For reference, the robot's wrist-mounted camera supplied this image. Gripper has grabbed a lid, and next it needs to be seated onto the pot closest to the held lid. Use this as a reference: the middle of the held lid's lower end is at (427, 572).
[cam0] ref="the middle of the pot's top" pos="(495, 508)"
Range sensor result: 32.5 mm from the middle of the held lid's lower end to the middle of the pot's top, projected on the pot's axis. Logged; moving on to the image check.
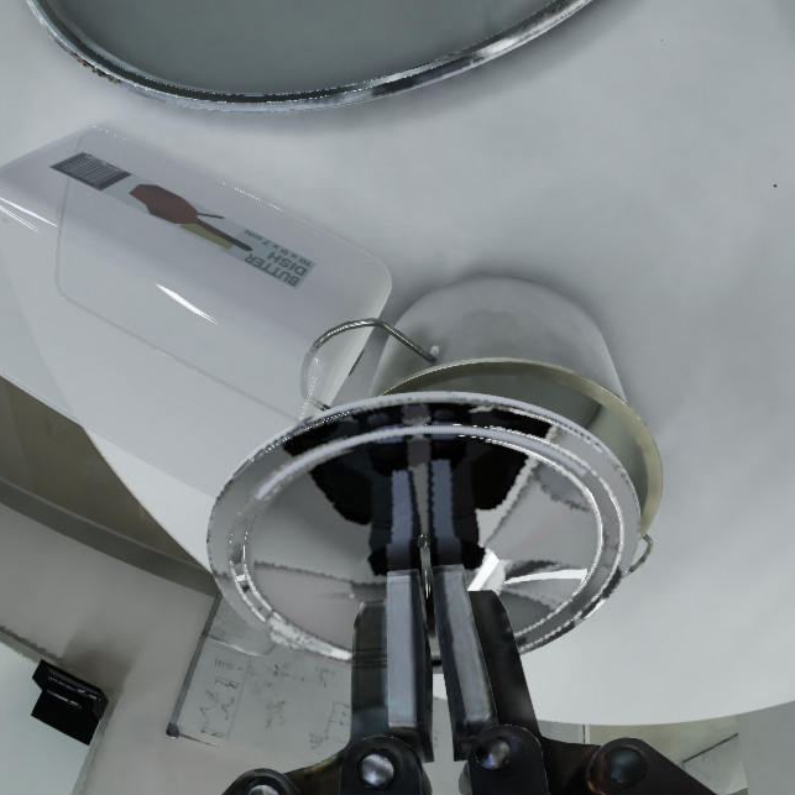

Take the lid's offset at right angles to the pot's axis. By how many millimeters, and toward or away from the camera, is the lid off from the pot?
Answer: 11.4 mm toward the camera.
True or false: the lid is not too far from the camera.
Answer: True
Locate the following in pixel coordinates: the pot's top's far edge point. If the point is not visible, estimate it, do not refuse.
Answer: (483, 601)
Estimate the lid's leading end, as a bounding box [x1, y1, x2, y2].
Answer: [209, 389, 637, 666]
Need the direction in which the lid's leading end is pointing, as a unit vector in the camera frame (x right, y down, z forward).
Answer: [-0.06, -0.59, 0.81]
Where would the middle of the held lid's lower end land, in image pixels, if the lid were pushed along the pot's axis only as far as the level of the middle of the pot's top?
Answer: (439, 476)
